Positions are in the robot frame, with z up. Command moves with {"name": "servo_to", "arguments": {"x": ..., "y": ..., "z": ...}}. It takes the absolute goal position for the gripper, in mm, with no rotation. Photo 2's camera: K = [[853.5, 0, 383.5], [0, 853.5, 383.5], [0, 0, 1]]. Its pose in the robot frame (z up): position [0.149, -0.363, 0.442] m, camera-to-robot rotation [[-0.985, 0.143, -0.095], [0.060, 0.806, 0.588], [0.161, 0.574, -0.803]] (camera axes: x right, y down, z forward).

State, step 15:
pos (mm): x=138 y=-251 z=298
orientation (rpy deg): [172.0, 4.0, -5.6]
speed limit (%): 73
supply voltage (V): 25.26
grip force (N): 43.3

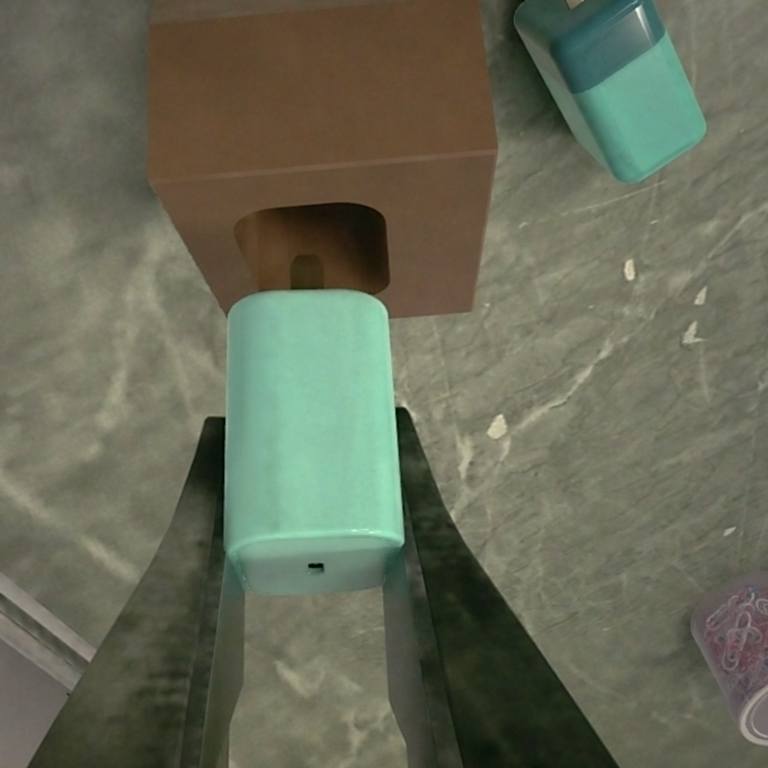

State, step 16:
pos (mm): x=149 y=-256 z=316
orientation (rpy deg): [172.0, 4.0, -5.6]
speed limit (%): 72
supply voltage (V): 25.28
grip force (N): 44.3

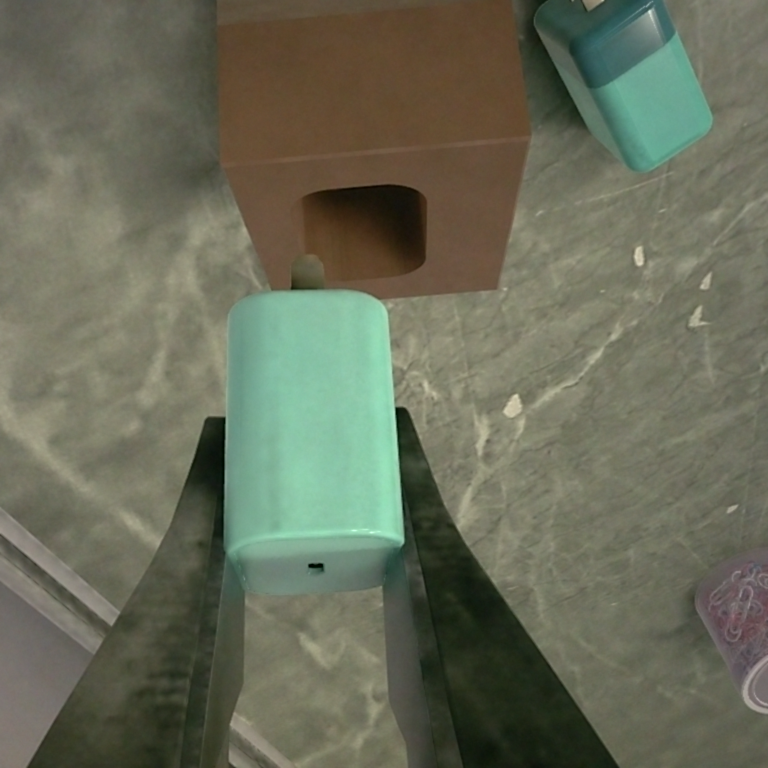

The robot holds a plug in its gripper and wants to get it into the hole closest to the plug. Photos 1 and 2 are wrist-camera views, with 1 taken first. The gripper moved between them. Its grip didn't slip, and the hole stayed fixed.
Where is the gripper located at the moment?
x=149 y=-256 z=316
